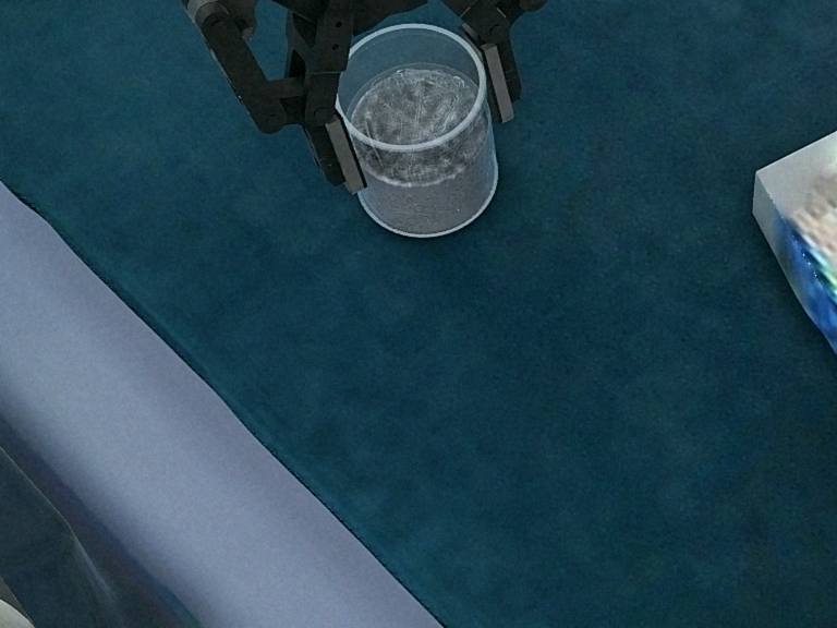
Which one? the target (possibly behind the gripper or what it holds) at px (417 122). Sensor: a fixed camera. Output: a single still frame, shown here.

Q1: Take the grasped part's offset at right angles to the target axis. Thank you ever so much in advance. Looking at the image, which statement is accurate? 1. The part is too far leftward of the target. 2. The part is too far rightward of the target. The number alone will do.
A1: 1

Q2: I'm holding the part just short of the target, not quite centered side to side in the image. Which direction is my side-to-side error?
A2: Leftward.

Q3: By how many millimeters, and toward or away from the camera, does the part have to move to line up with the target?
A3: 3 mm toward the camera.

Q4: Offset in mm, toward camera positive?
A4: -3 mm
